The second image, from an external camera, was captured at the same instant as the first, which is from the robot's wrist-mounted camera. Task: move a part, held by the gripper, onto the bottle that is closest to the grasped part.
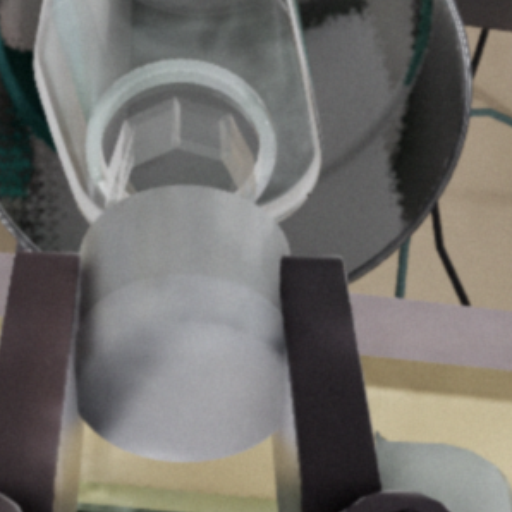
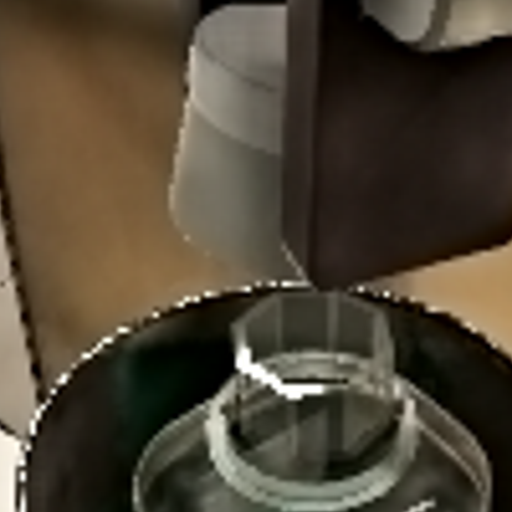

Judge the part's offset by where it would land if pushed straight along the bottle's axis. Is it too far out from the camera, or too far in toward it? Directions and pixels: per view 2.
Too far in toward the camera, 0.8 mm.

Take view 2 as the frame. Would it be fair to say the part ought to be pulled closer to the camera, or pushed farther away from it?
pushed

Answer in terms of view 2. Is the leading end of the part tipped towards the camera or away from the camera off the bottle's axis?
Towards

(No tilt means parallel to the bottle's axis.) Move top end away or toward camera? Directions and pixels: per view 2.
toward

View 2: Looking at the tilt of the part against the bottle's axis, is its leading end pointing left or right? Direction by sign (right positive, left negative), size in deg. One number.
-11
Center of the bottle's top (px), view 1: (181, 204)
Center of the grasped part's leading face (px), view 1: (185, 261)
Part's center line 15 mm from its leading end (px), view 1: (184, 365)
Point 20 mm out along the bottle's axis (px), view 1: (181, 299)
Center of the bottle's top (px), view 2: (312, 338)
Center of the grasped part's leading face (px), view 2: (283, 218)
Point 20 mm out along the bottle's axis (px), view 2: (310, 185)
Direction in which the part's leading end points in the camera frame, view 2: [-0.14, 0.80, 0.58]
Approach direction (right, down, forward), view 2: [0.06, 0.76, 0.64]
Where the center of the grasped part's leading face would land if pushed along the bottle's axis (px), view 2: (286, 343)
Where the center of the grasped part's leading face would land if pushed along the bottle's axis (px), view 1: (184, 184)
